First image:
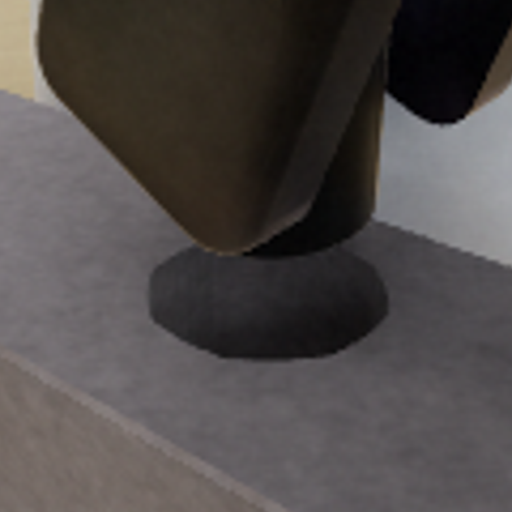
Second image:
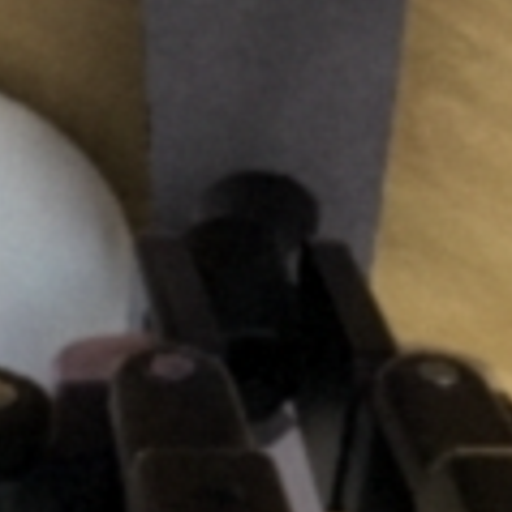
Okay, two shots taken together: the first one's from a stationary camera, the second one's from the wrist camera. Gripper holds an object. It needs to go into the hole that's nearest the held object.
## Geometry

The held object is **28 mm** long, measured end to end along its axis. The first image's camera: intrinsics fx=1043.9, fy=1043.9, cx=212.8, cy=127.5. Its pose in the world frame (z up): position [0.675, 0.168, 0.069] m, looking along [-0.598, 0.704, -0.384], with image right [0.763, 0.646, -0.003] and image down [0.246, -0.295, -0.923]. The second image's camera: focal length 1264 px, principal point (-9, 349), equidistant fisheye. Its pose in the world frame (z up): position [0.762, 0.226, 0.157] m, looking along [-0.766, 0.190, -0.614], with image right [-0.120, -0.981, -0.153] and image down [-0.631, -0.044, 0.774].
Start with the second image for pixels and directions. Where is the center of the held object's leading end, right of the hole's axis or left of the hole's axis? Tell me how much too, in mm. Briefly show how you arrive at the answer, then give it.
Leading end at (228, 252), hole at (257, 217)
Gap along the axis ≈ 5.1 mm
Pushed straight in, it lands at (229, 227)
Its miss has a component of 28.1 px left
Scale that way ≈ 6.89 px/mm
Offset = 28.1 / 6.89 = 4.1 mm
Answer: left, 4.1 mm
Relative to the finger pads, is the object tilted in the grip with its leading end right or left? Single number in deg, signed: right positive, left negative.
0
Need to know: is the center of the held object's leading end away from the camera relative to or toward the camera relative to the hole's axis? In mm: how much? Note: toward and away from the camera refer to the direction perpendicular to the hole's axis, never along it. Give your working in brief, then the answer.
The second image: leading end at (228, 252), hole at (257, 217)
The first image: leading end at (276, 203), hole at (266, 290)
Let g be the gap along the axis, d the offset away from the second image's camera, and s the offset to the right in the second image
s ≈ -4.1 mm
In the second image it looks 5.1 mm out along the axis: 0.7 g + 0.71 d + 0.01 s = 5.1
In the first image it looks 0.6 mm across the axis (right is positive): -0.8 d - 0.6 s = 0.6
Solving: g = 5.0 mm, d = 2.3 mm
Answer: away, 2.3 mm
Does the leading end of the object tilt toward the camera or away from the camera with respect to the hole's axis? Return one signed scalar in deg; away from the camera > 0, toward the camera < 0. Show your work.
If it were straight, the object would be seen about 46° from end-on
It's seen about 46° from end-on
Its tail end leans 46 - 46 = 0°
Answer: 0
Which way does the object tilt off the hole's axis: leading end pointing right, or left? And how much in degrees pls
left, 7°
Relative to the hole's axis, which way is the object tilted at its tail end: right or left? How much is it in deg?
right, 7°
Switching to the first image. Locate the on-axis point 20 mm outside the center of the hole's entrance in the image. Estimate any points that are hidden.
(271, 37)
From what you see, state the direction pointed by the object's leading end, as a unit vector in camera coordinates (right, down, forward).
[0.08, 0.88, 0.47]
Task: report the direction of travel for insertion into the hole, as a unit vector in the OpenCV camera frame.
[0.00, 0.92, 0.38]
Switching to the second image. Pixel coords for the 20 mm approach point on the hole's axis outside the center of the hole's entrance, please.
(255, 322)
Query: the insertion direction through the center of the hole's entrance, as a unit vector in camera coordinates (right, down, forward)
[0.15, -0.77, 0.61]
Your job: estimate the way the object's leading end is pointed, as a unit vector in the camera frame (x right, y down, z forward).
[0.03, -0.77, 0.64]
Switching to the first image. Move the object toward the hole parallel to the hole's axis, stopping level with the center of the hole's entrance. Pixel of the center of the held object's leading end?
(274, 260)
